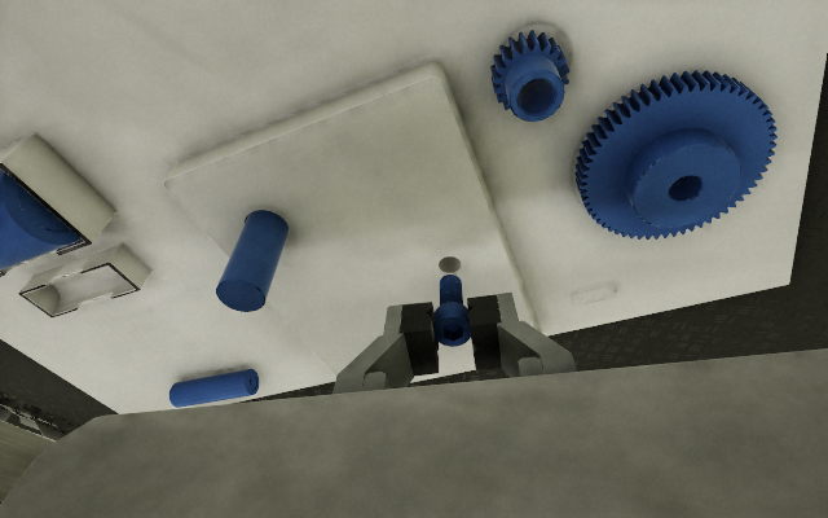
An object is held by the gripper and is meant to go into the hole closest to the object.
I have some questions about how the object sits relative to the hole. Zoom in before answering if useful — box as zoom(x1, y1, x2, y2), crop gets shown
zoom(360, 210, 550, 400)
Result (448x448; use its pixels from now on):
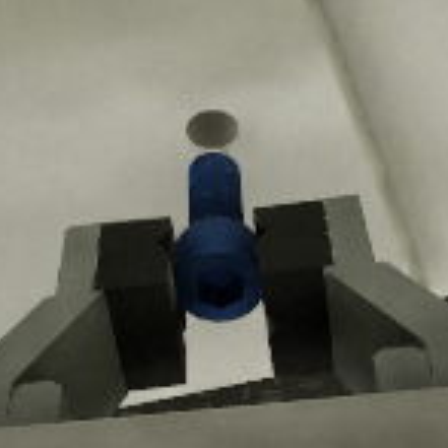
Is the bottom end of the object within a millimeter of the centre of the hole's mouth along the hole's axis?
No
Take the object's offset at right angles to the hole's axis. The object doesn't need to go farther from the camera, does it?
Yes, it does.
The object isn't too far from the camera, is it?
No, it isn't.
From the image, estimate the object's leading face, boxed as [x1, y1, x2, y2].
[188, 150, 239, 192]
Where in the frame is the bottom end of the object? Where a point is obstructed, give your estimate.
[214, 171]
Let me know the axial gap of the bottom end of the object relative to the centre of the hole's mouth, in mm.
17
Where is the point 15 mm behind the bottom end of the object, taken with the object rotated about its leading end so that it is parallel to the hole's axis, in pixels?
[216, 245]
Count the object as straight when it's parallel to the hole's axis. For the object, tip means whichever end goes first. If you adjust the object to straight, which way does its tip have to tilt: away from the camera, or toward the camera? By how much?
Toward the camera, 12 degrees
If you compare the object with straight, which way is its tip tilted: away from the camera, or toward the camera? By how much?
Away from the camera, 12 degrees
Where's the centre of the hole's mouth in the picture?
[212, 130]
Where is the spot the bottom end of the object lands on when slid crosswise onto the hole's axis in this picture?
[215, 201]
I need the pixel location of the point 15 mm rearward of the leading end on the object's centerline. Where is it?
[216, 229]
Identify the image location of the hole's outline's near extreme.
[211, 111]
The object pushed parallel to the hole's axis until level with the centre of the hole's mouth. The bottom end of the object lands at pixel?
[211, 100]
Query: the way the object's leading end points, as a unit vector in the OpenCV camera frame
[0.04, -0.52, 0.85]
